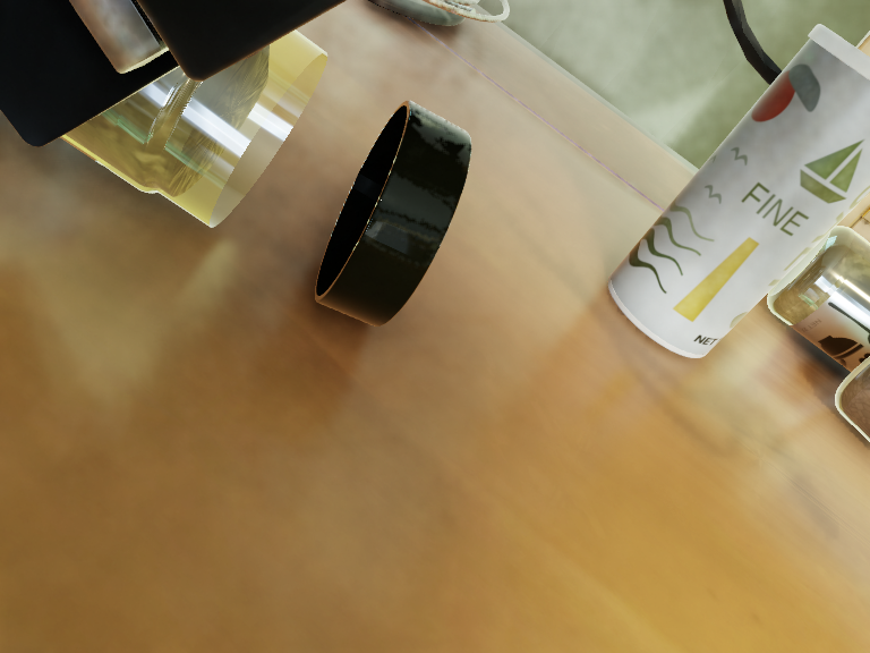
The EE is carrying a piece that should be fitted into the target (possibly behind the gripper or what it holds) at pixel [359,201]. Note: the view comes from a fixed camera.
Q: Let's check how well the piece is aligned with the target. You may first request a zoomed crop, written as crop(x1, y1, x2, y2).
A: crop(150, 0, 560, 410)
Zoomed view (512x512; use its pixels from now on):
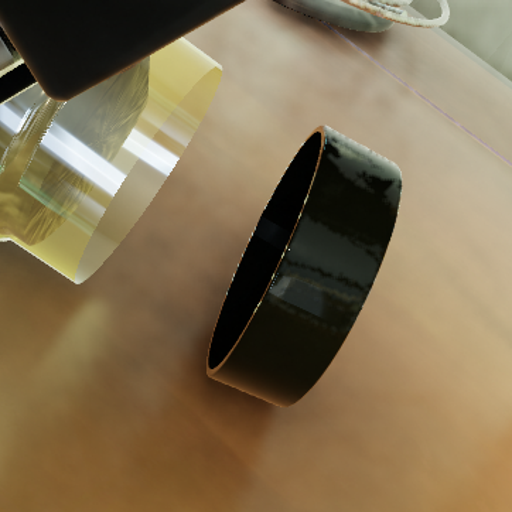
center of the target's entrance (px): [262, 251]
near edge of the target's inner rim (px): [280, 261]
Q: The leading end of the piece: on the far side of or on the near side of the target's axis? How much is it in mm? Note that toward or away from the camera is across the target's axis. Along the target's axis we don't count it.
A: 0.3 mm to the near side
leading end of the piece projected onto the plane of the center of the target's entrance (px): [269, 235]
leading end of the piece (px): [149, 176]
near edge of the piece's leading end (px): [134, 164]
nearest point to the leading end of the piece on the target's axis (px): [142, 193]
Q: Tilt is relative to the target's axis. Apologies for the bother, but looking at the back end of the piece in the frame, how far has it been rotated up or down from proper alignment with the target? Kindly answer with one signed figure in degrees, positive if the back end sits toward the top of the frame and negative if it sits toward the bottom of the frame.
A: +9.6°
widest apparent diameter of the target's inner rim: 262 px
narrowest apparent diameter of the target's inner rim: 36 px
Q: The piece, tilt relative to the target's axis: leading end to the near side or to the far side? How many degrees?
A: 7.4 degrees to the near side
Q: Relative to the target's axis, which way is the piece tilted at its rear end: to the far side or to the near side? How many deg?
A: 7.4 degrees to the far side
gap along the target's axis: 20.4 mm
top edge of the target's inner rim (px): [317, 130]
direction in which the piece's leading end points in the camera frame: [0.81, 0.55, 0.18]
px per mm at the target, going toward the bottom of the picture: 6.3
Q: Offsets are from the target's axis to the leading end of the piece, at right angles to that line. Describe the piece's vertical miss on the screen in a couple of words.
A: Too far up
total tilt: 12.1 degrees
